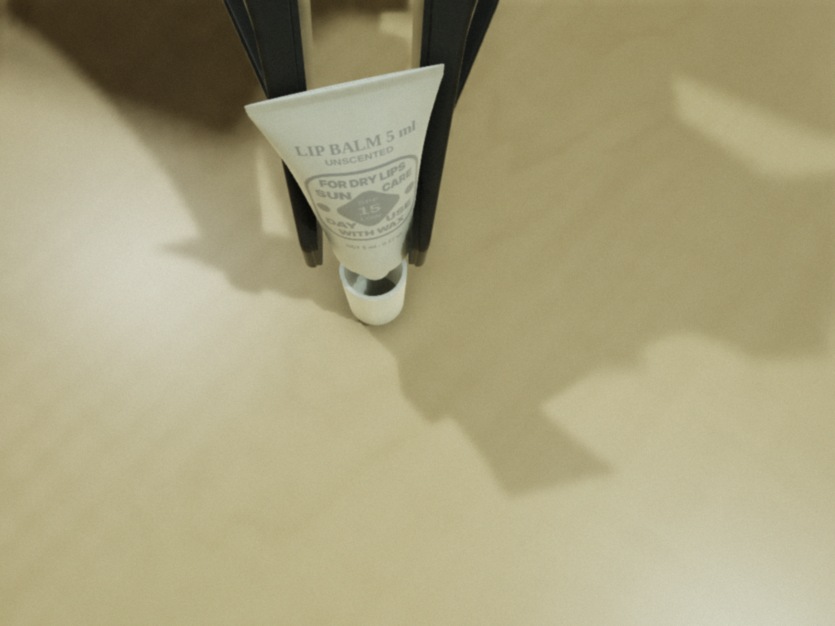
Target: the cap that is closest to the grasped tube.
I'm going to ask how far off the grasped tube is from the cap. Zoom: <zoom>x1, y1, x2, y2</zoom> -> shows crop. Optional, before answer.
<zoom>290, 140, 480, 330</zoom>
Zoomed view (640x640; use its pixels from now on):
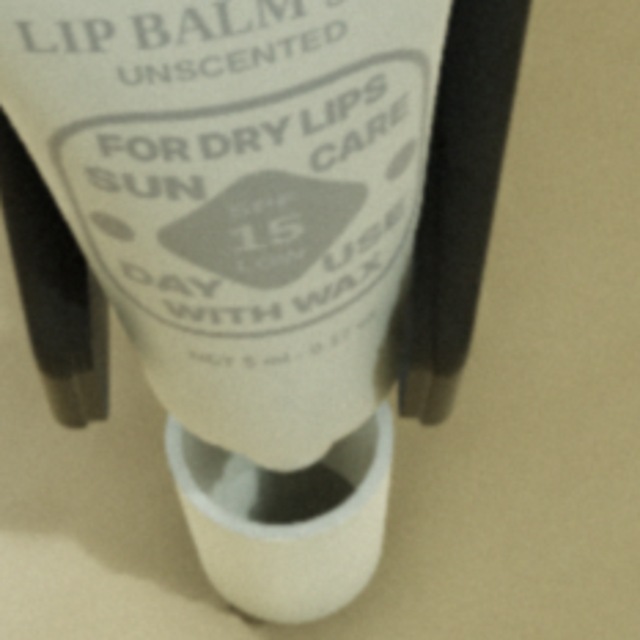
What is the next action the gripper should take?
Swing the grasped tube's rear end 4 deg away from the camera, pivoting on its bottom. Then push it straight in.
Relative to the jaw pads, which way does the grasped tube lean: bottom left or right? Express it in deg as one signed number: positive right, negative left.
3
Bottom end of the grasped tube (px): (285,425)
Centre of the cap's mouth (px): (279,433)
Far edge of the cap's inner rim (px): (268,346)
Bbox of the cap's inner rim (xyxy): [182, 346, 376, 523]
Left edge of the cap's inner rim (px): (181,445)
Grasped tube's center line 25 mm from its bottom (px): (261,264)
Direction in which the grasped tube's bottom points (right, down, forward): [-0.01, 0.28, 0.96]
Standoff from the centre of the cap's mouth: 1 mm
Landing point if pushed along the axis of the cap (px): (286,430)
